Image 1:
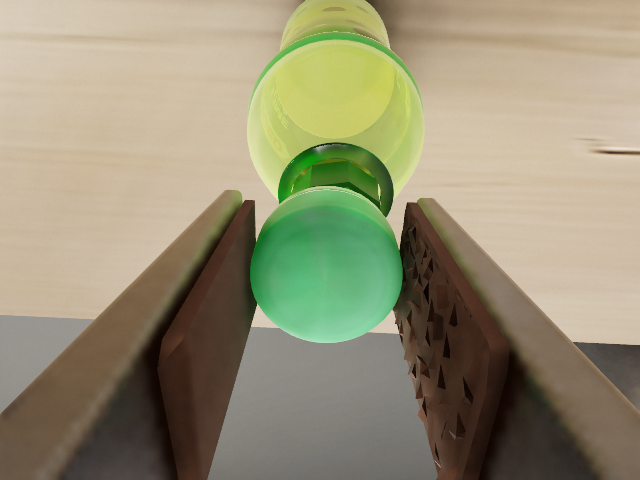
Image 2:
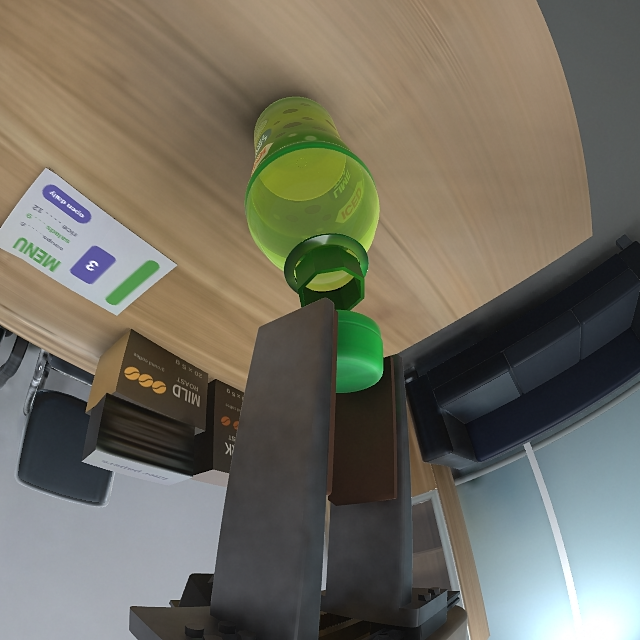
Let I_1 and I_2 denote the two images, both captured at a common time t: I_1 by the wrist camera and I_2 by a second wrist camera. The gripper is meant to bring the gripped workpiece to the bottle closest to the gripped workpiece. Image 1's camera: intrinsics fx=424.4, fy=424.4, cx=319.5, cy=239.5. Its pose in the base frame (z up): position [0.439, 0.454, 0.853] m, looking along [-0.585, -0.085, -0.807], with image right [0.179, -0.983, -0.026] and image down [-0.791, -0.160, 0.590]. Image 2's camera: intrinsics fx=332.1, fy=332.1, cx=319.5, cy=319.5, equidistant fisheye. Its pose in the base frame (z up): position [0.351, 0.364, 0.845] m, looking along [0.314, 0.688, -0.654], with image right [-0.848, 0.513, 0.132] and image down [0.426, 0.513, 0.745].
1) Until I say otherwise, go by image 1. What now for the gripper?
Swing the gripped workpiece's back end 13° to the far side, pivoting on its leading end. Move the gripped workpiece 2.1 mm right and 3.4 mm to the far side. Then slide it straight on.
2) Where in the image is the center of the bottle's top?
(336, 223)
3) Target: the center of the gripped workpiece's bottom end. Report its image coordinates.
(326, 249)
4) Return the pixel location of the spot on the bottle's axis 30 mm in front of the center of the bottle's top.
(336, 309)
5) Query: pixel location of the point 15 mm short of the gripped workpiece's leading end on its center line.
(325, 282)
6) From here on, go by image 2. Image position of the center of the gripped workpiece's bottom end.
(336, 334)
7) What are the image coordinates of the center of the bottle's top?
(332, 293)
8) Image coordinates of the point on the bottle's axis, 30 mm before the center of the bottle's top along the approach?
(348, 365)
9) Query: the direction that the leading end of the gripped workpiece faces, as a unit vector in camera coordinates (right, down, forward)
[0.04, -0.84, 0.54]
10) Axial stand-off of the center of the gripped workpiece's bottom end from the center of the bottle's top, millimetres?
15.1 mm
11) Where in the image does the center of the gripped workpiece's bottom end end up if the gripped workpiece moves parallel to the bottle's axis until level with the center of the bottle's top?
(329, 302)
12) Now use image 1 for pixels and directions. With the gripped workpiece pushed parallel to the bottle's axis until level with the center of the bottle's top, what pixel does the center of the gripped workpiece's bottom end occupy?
(327, 212)
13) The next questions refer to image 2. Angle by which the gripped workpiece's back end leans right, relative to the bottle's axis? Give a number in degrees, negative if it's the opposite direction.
-11
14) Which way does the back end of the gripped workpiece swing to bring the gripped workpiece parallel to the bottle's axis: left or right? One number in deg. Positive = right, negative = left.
+11
